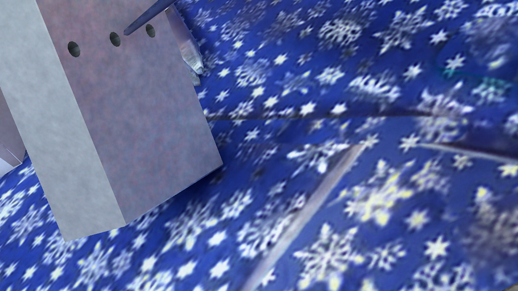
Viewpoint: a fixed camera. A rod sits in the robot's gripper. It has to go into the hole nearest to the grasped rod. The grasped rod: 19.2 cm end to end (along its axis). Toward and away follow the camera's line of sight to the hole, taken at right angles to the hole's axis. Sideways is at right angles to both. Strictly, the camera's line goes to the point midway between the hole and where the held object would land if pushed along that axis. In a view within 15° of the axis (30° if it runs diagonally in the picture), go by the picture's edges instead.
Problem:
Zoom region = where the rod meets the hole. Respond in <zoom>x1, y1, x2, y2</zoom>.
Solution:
<zoom>90, 0, 190, 100</zoom>
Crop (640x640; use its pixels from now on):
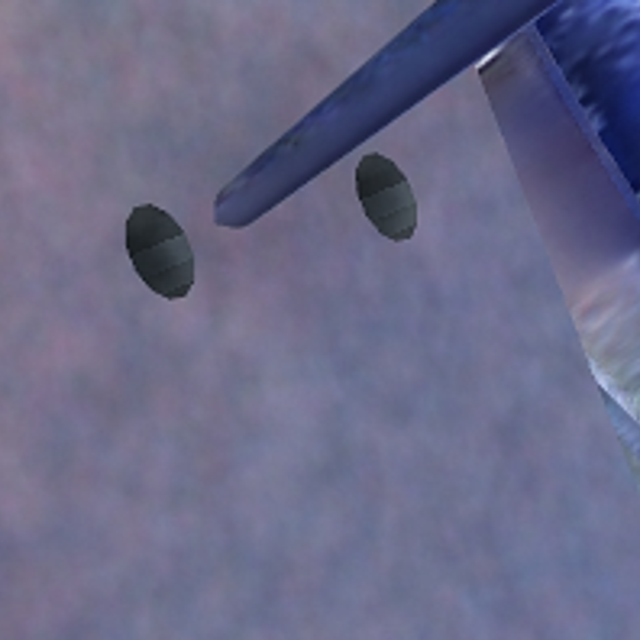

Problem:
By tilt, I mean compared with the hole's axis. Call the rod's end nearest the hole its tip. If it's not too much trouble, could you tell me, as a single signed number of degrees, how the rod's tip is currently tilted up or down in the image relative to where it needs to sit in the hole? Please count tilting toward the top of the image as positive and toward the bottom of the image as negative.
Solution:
-14°

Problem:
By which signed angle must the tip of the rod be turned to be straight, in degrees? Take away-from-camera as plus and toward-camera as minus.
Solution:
+20°

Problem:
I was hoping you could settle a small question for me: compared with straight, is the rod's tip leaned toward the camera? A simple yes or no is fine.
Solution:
Yes

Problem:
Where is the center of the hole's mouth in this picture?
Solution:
[160, 251]

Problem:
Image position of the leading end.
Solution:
[214, 223]

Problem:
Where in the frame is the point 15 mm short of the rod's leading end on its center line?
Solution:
[437, 46]

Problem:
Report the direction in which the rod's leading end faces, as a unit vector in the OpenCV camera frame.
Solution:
[-0.79, 0.57, 0.22]

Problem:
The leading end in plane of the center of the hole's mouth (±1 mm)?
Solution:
no

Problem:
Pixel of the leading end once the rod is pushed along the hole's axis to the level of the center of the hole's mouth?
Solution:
[157, 248]

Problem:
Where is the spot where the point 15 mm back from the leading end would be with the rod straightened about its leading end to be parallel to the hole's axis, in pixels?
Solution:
[437, 125]
